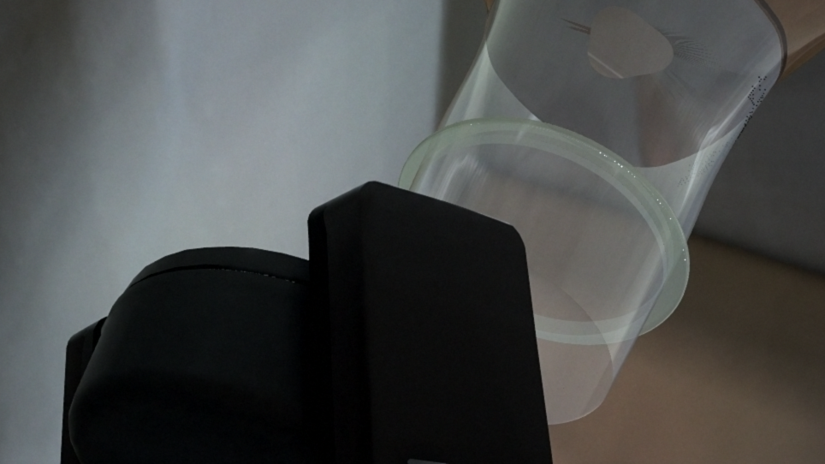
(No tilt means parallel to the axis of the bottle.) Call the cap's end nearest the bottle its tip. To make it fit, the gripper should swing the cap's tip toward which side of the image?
Right
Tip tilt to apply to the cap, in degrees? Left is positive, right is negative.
-9°
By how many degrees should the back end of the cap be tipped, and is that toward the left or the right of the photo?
9°, toward the left.
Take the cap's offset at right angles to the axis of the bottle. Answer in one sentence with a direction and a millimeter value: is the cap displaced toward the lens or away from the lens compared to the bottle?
It is displaced 6 mm toward the lens.
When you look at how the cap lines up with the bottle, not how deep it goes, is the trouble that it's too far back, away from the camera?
No
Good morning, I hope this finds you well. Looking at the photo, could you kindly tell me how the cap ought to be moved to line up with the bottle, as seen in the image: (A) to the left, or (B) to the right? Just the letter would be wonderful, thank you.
B
